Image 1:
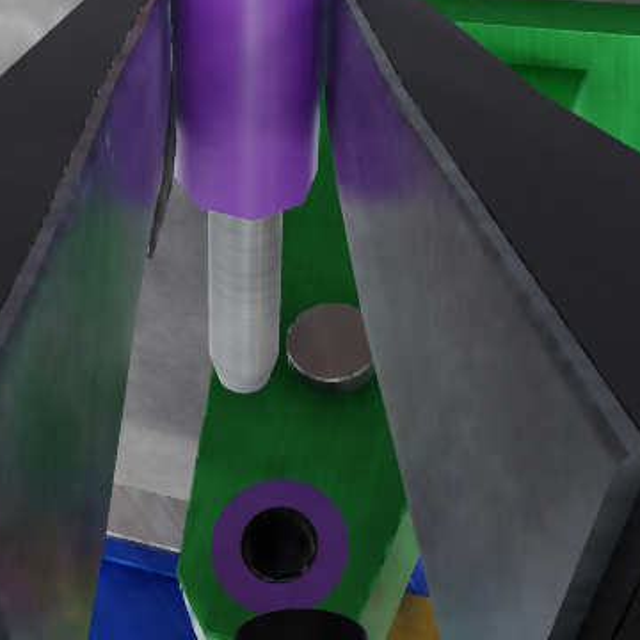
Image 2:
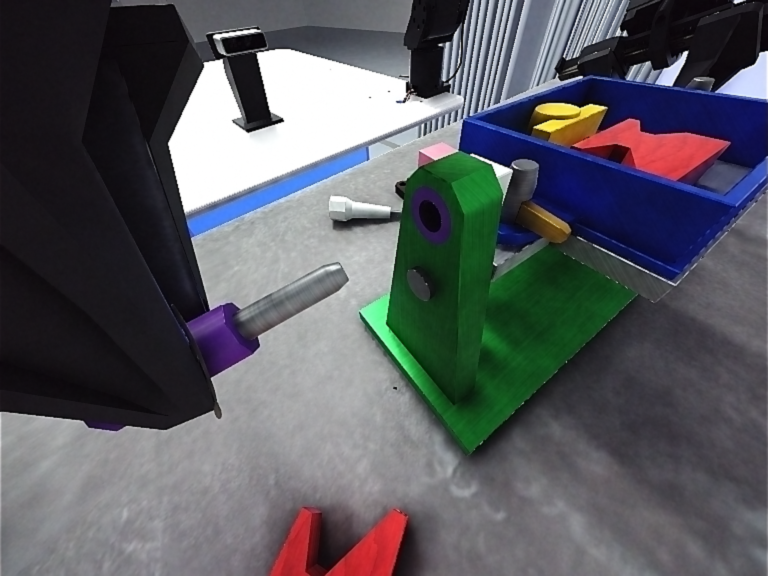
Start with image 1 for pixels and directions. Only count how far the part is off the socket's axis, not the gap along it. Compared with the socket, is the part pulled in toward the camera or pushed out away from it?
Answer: Pushed out
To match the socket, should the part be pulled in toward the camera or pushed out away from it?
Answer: Pulled in
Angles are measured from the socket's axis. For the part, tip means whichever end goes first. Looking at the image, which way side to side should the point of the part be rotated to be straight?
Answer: Right
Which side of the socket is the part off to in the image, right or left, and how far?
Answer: Right, 1 mm
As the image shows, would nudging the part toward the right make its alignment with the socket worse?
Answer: Yes
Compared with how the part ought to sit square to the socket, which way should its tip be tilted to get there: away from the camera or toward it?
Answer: Away from the camera
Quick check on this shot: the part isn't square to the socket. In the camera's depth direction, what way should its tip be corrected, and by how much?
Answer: Away from the camera, 4°
